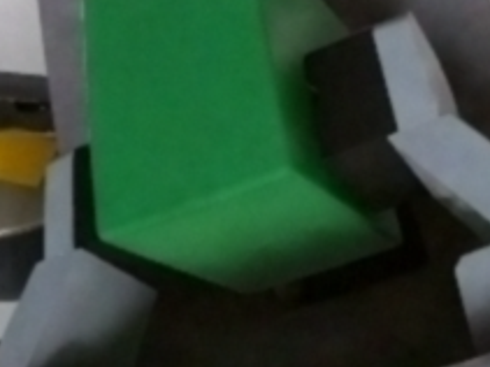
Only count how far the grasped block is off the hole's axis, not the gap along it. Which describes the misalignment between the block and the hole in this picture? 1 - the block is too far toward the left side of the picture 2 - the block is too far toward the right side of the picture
2

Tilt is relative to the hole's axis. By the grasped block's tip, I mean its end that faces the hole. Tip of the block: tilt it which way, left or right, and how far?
10° to the left

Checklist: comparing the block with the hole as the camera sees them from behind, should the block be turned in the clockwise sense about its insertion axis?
No

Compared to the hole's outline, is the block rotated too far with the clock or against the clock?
with

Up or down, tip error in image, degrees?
Down 2°

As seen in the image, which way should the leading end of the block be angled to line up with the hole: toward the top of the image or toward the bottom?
top
